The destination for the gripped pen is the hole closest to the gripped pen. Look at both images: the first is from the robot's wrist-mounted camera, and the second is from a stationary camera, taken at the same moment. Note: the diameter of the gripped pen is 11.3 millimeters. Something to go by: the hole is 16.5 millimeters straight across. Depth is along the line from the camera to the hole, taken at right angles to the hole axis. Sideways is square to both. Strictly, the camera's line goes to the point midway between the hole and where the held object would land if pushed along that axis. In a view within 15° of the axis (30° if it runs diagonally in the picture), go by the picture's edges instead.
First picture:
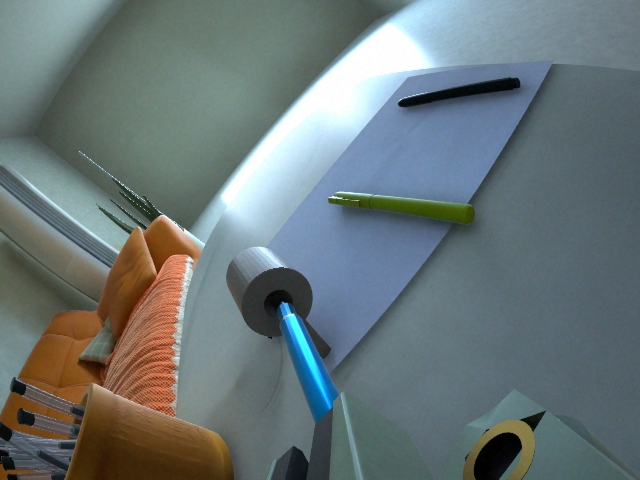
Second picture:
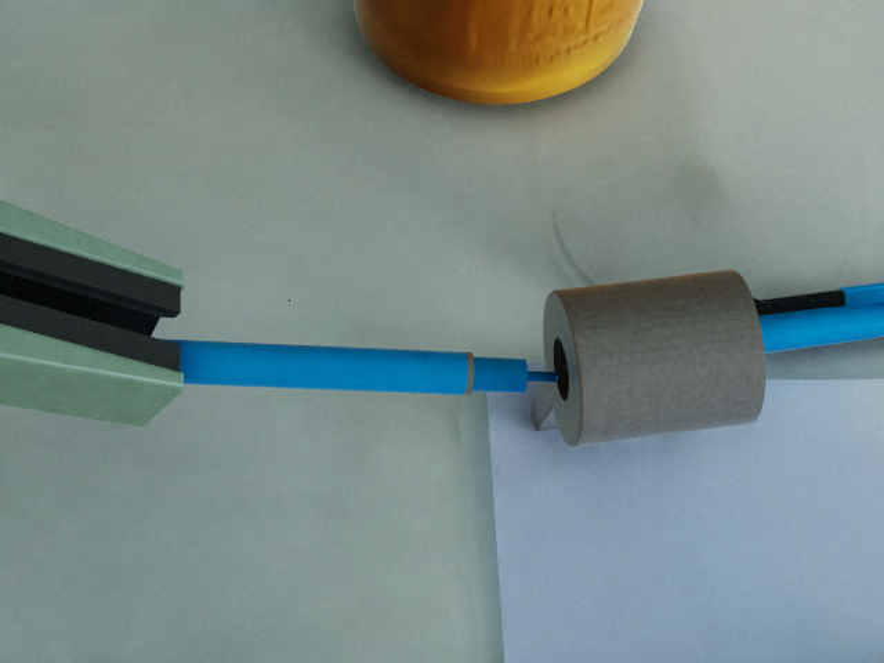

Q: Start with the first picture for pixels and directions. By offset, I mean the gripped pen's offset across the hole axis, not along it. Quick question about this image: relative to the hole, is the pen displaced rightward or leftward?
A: It's displaced rightward.

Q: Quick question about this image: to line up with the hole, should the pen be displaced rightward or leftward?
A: It should be displaced leftward.

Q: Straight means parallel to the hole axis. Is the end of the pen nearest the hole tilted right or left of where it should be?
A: right

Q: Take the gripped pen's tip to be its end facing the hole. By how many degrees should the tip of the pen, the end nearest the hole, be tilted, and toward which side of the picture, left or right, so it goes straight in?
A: 8.8° to the left
